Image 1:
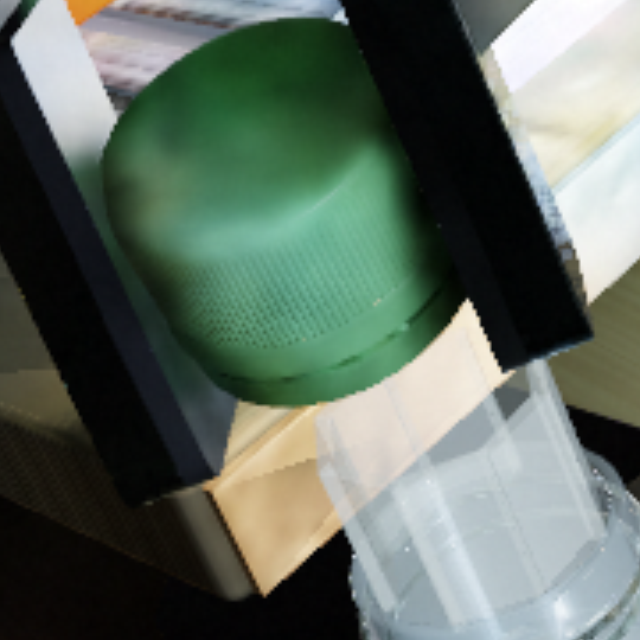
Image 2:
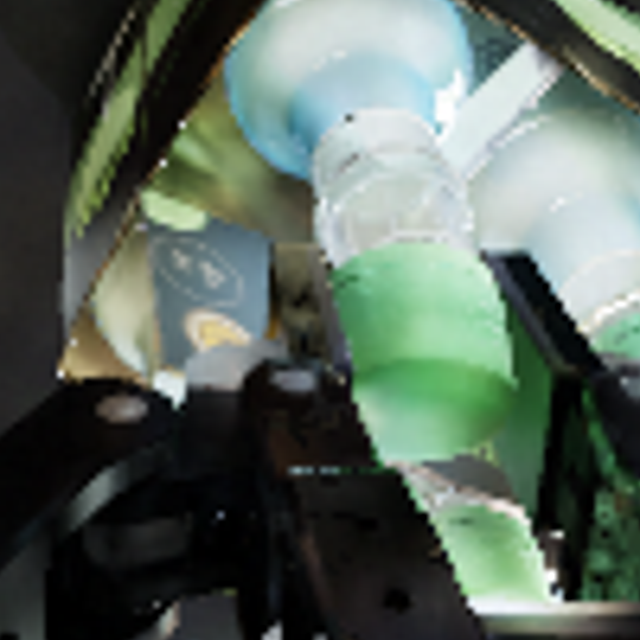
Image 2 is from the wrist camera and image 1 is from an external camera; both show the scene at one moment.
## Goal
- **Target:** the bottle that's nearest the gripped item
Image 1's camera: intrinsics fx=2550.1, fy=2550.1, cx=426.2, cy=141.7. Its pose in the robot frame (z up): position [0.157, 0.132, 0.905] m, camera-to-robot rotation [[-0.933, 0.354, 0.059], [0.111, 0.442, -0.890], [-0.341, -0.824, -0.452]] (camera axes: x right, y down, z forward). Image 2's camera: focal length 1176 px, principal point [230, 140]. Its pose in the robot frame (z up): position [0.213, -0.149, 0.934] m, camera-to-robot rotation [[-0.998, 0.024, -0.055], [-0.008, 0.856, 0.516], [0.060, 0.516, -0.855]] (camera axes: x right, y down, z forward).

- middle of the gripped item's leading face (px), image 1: [334, 285]
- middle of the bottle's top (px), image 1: [429, 405]
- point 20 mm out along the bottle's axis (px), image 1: [339, 201]
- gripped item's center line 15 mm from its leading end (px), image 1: [260, 158]
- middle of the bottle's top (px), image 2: [413, 283]
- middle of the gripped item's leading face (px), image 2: [405, 299]
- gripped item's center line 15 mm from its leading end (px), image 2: [418, 390]
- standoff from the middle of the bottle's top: 10.3 mm
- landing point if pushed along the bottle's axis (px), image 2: [392, 255]
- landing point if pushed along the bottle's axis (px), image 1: [379, 386]
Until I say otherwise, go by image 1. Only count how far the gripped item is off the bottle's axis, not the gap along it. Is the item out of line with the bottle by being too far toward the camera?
No
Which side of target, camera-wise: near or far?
Far.
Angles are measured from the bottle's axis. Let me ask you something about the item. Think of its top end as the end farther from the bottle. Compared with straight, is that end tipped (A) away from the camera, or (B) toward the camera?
B
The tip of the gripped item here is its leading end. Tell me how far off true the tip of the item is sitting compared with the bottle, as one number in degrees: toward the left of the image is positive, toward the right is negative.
-5°
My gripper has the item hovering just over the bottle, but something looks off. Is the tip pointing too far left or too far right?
Too far right.
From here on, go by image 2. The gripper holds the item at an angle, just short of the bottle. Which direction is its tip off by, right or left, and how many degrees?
Right, 7 degrees
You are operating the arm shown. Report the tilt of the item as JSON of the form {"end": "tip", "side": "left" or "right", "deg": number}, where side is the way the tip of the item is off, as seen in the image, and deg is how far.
{"end": "tip", "side": "right", "deg": 7}
